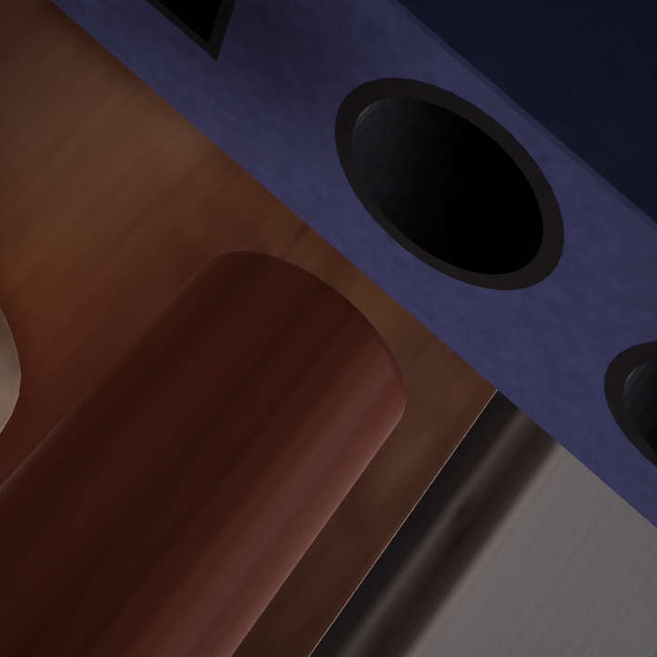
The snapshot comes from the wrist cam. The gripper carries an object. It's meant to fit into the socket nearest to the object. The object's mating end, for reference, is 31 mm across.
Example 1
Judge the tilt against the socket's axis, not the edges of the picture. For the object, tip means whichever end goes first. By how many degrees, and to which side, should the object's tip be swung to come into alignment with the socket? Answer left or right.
2 degrees, right

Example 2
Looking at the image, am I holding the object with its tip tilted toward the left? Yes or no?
Yes

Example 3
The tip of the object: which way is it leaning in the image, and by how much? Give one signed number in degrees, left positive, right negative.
2°

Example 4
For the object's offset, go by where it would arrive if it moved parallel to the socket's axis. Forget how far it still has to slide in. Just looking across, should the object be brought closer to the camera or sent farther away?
farther away

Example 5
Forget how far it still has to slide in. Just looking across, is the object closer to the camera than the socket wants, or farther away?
closer

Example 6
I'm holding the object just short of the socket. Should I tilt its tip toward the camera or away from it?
Toward the camera.

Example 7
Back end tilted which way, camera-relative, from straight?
Toward the camera.

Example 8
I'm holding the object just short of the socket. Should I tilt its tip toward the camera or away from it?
Toward the camera.
